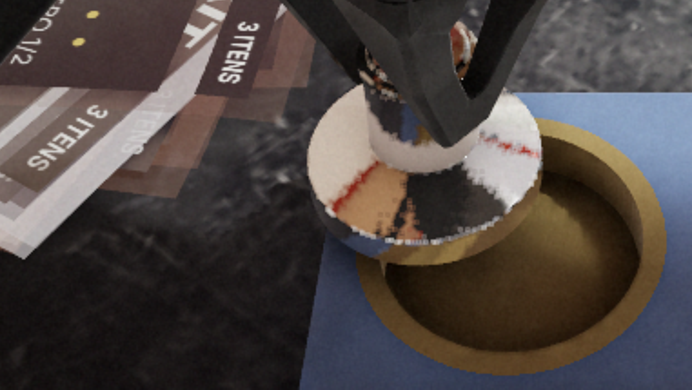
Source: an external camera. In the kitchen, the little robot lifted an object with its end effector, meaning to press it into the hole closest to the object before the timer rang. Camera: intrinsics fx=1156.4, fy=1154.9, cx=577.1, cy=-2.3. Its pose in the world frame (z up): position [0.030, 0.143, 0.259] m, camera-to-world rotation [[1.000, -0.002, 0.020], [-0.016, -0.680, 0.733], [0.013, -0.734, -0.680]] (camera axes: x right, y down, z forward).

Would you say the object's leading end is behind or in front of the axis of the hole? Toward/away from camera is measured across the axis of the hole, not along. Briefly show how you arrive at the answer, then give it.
Lower end at (427, 169), hole at (511, 233)
Gap along the axis ≈ 3.1 mm
Pushed straight in, it lands at (428, 177)
Its miss has a component of 63.7 px away from the viewer
Scale that way ≈ 3.33 px/mm
Offset = 63.7 / 3.33 = 19.1 mm
Answer: Behind
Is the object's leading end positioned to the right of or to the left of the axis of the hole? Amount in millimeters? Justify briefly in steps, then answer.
Lower end at (427, 169), hole at (511, 233)
Gap along the axis ≈ 3.1 mm
Pushed straight in, it lands at (428, 177)
Its miss has a component of 78.7 px to the left
Scale that way ≈ 4.15 px/mm
Offset = 78.7 / 4.15 = 19.0 mm
Answer: Left, 19.0 mm
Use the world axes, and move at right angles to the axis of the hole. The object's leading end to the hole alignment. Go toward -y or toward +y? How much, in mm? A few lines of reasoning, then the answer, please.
Move to the right ≈ 19.0 mm, along [0.99, 0.12, 0.00]
Move away from the viewer ≈ -19.1 mm, along [-0.12, 0.99, 0.00]
y: 19.0 × 0.12 + -19.1 × 0.99 = -16.6 mm
Answer: -y, 16.6 mm
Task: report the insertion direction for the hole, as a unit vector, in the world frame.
[0.00, 0.00, -1.00]
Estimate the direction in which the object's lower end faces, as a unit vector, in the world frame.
[-0.03, -0.02, -1.00]
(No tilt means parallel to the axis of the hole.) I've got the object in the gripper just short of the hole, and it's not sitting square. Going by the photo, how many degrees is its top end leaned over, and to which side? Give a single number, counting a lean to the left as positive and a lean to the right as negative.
-2°
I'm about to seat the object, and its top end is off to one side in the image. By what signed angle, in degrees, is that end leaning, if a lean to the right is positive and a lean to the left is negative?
2°
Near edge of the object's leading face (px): (432, 265)
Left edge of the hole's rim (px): (378, 247)
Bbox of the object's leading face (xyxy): [310, 86, 542, 266]
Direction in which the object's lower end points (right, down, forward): [-0.04, 0.75, 0.66]
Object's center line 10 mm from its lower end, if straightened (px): (423, 143)
